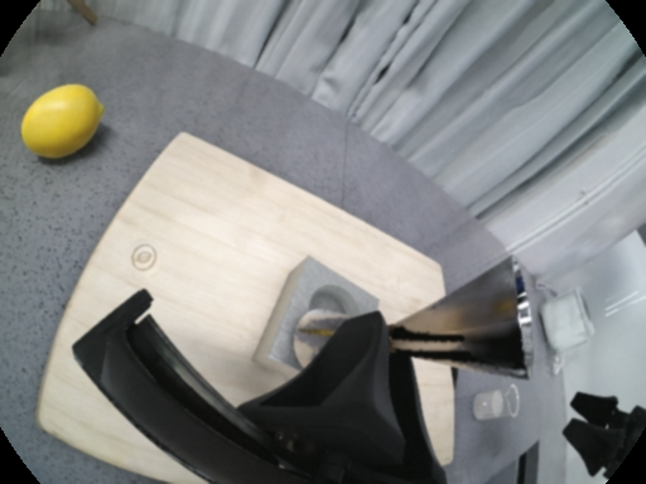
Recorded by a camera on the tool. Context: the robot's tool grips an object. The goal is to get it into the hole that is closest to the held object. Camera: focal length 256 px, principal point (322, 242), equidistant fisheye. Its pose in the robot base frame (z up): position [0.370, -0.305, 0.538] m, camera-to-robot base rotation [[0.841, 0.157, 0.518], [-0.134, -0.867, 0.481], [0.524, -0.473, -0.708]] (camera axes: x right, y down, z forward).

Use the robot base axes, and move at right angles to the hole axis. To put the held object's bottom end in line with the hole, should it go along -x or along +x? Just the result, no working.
+x

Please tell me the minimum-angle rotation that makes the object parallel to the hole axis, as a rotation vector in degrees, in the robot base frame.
[-9, -8, 0]

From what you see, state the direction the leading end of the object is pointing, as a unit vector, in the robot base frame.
[-0.14, 0.16, -0.98]

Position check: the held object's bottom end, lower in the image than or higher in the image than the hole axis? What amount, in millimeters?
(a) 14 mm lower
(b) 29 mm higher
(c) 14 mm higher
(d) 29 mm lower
a

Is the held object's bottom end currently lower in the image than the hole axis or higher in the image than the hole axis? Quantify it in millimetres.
Lower, 14 mm

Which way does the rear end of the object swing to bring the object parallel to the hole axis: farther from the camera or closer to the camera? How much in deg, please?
Closer, 5°

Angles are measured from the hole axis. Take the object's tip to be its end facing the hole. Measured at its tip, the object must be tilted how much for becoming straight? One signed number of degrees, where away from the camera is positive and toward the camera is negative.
+5°

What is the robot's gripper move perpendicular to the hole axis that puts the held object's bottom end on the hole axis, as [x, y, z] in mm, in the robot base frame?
[18.7, 20.0, 0.0]

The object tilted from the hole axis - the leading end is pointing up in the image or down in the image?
Up

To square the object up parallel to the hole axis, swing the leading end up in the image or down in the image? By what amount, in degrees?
Down, 11°

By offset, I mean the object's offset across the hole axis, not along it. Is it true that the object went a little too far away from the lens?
No

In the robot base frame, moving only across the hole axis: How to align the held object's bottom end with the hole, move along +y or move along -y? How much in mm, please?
+y, 20 mm
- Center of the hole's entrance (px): (336, 313)
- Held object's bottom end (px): (321, 342)
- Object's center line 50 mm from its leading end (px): (390, 338)
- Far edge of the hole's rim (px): (357, 305)
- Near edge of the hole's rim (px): (311, 322)
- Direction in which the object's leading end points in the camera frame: [-0.65, 0.30, 0.70]
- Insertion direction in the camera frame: [-0.52, 0.47, 0.71]
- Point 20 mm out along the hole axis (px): (354, 305)
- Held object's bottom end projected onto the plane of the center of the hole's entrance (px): (316, 343)
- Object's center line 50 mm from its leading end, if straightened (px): (378, 322)
